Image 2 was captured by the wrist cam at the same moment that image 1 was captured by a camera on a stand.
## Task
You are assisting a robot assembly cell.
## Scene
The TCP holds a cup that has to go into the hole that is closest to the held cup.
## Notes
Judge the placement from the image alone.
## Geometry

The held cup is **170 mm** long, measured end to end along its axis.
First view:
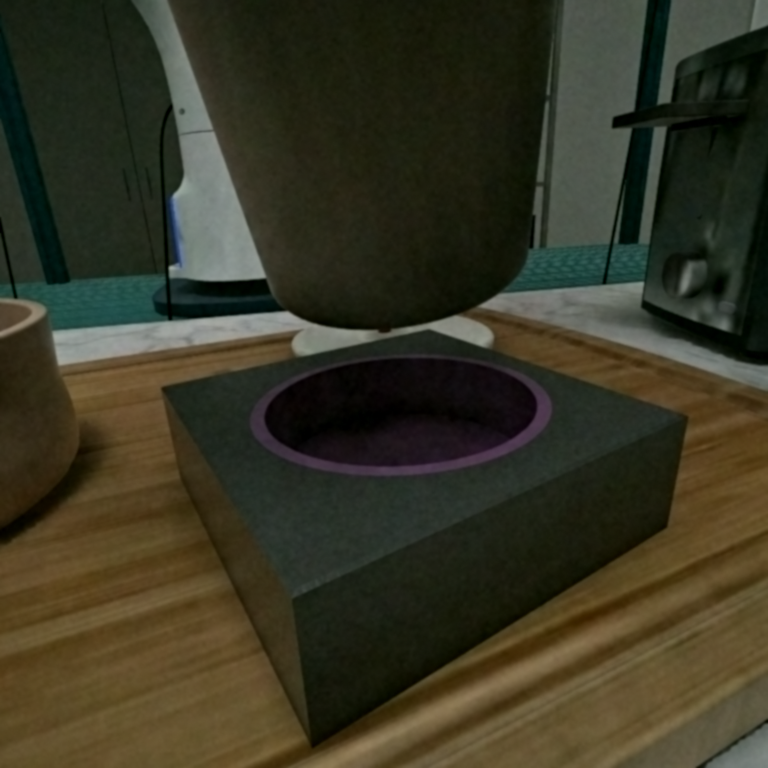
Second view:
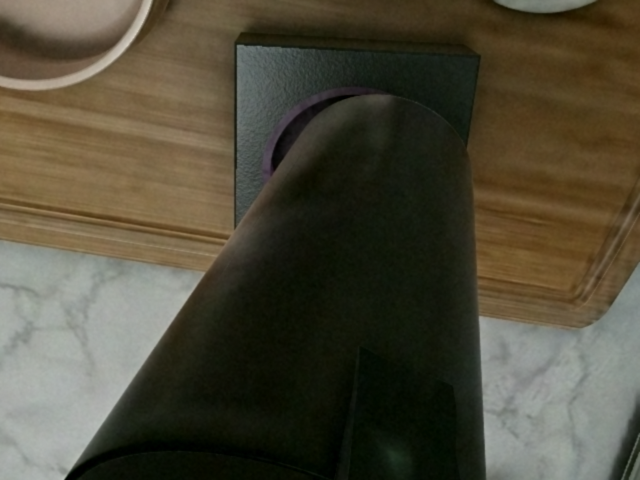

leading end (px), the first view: [398, 264]
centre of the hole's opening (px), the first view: [400, 399]
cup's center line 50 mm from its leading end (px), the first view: [374, 58]
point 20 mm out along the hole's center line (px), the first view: [398, 330]
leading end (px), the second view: [381, 172]
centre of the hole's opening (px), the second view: [352, 172]
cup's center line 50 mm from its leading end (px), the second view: [360, 243]
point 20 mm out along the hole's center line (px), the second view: [355, 187]
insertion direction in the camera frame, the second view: [-0.02, -0.41, 0.91]
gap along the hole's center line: 35.1 mm
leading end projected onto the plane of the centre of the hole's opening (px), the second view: [373, 147]
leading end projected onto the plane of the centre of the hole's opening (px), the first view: [401, 380]
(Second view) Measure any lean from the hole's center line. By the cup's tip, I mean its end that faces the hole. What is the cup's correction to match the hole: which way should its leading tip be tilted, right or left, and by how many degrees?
Left, 17 degrees
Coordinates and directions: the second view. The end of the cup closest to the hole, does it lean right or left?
It leans right.
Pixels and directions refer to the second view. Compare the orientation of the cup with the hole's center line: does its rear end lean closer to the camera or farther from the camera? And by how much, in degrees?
farther, 7°
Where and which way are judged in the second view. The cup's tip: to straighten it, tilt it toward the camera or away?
Away, by 7°.
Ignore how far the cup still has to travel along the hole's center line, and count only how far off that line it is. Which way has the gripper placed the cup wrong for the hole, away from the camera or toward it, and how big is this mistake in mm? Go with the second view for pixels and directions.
Toward the camera, 8.9 mm.
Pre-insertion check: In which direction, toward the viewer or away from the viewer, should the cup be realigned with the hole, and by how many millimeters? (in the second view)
Away from the viewer, 8.9 mm
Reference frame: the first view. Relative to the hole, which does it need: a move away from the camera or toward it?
toward
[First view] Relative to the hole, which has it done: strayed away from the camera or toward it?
away
